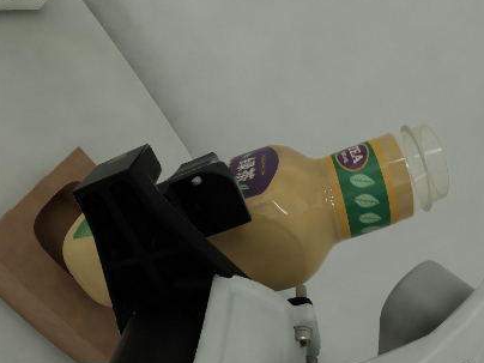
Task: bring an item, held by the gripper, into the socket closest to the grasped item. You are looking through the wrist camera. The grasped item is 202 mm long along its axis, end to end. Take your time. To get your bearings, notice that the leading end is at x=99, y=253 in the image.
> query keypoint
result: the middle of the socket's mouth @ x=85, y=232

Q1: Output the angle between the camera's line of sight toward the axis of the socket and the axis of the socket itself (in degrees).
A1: 38°

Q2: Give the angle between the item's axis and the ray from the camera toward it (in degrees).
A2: 48°

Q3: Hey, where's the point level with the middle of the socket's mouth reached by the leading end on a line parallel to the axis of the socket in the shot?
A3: x=91, y=256

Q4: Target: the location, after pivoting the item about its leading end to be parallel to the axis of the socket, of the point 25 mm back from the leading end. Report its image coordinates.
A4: x=122, y=243

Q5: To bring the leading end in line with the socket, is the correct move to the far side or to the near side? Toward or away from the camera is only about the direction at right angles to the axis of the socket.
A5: far side

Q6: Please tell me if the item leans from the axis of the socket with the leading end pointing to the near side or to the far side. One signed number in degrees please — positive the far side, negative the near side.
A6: -8

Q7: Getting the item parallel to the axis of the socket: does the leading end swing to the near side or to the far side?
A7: far side

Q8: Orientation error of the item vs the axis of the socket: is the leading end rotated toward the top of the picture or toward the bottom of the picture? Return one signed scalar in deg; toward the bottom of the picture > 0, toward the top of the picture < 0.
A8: -11

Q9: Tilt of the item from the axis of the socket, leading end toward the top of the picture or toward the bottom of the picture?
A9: up

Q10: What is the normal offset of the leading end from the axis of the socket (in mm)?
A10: 18.1 mm
